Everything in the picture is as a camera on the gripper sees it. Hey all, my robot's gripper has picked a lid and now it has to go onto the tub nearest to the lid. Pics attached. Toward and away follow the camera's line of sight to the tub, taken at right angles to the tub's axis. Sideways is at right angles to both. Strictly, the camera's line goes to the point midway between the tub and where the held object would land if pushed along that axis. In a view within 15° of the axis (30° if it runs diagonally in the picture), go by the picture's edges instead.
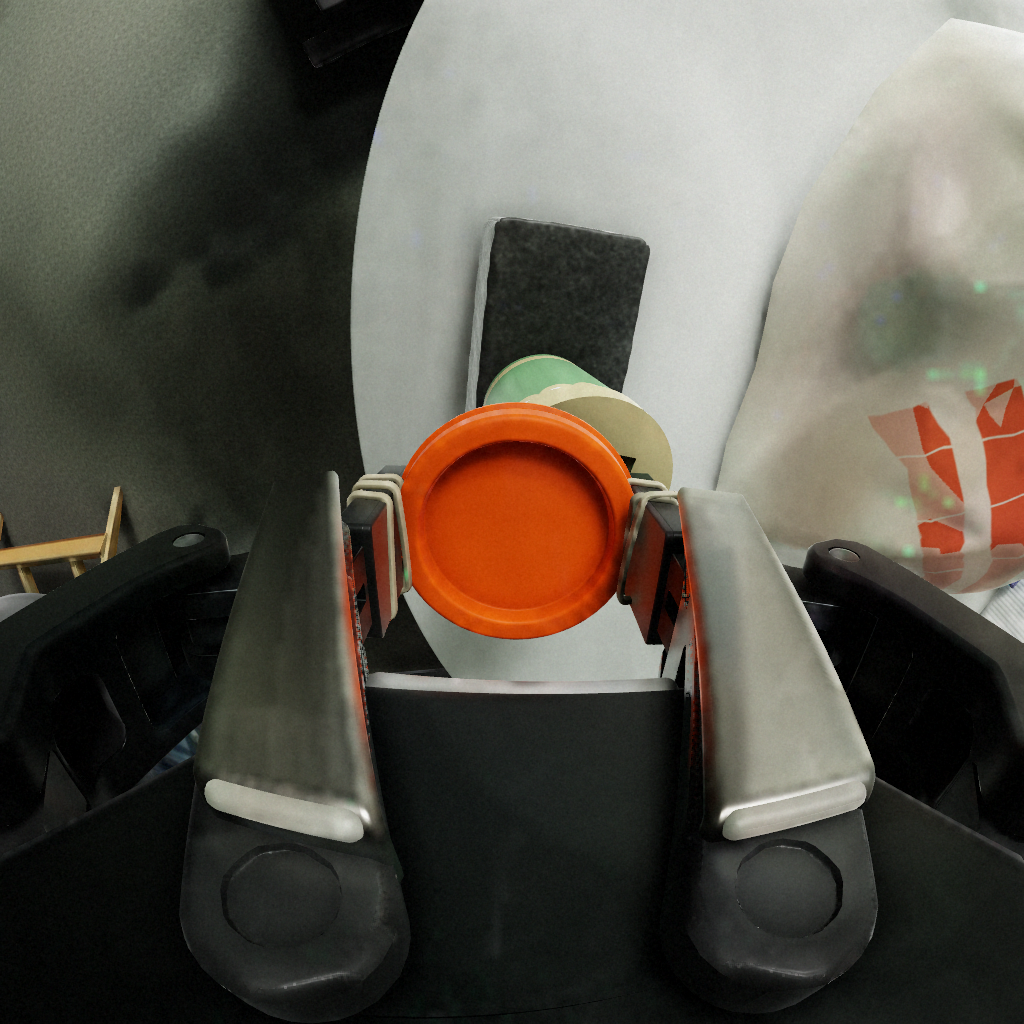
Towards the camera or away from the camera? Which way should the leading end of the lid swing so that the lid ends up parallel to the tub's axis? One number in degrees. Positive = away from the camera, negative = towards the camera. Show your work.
If it were straight, the lid would be seen about 37° from end-on
It's seen about 22° from end-on
Its rear end leans 37 - 22 = 15° towards the camera, so its leading end points away from the camera
=> -15
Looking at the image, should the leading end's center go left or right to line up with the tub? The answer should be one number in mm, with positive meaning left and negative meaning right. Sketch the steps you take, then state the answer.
Leading end at (516, 524), tub at (584, 488)
Gap along the axis ≈ 12.2 mm
Pushed straight on, it lands at (507, 494)
Its miss has a component of 73.3 px left
Scale that way ≈ 4.28 px/mm
Offset = 73.3 / 4.28 = 17.1 mm
=> -17.1
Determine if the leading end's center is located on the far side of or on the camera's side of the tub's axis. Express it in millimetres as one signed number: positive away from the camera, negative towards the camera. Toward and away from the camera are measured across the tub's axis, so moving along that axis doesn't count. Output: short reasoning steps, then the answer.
Leading end at (516, 524), tub at (584, 488)
Gap along the axis ≈ 12.2 mm
Pushed straight on, it lands at (507, 494)
Its miss has a component of 23.7 px towards the camera
Scale that way ≈ 3.55 px/mm
Offset = 23.7 / 3.55 = 6.7 mm
=> -6.7
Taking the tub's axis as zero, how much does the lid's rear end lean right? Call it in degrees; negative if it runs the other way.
-4
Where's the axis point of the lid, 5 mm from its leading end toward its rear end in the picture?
(516, 534)
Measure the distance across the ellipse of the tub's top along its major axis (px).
194 px
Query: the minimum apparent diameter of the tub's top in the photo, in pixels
159 px
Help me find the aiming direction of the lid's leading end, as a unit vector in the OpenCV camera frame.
[0.01, -0.36, 0.93]
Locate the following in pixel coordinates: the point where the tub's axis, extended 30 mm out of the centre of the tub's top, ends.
(626, 569)
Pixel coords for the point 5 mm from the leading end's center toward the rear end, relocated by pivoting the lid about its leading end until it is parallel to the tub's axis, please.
(520, 538)
